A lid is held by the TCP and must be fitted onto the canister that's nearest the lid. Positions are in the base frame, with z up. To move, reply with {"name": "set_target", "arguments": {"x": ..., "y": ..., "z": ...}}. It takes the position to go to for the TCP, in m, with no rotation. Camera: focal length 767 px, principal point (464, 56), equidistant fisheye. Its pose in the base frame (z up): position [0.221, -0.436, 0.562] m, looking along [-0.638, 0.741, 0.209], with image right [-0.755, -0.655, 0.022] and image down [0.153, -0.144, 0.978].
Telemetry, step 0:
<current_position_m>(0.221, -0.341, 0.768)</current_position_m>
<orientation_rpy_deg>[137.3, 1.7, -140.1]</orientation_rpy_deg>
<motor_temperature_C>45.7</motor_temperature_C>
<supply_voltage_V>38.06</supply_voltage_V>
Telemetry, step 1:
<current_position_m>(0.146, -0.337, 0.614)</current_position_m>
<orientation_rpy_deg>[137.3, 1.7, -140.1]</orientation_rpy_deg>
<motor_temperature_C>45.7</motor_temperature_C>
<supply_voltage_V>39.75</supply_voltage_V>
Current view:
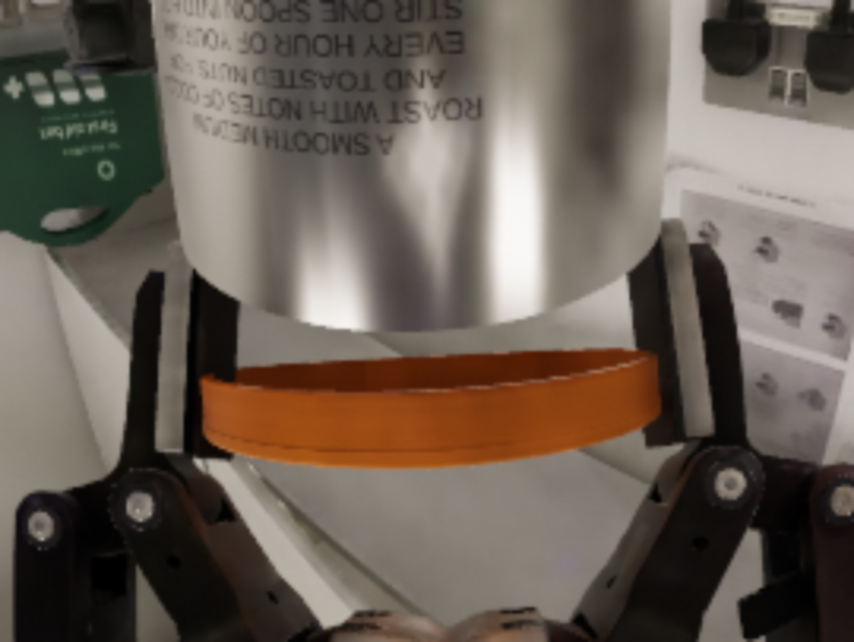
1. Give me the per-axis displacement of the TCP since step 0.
(-0.075, 0.004, -0.154)
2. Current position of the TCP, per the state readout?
(0.146, -0.337, 0.614)
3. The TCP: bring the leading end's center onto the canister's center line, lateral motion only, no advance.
{"name": "set_target", "arguments": {"x": 0.147, "y": -0.337, "z": 0.614}}
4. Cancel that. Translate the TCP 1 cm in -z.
{"name": "set_target", "arguments": {"x": 0.146, "y": -0.337, "z": 0.604}}
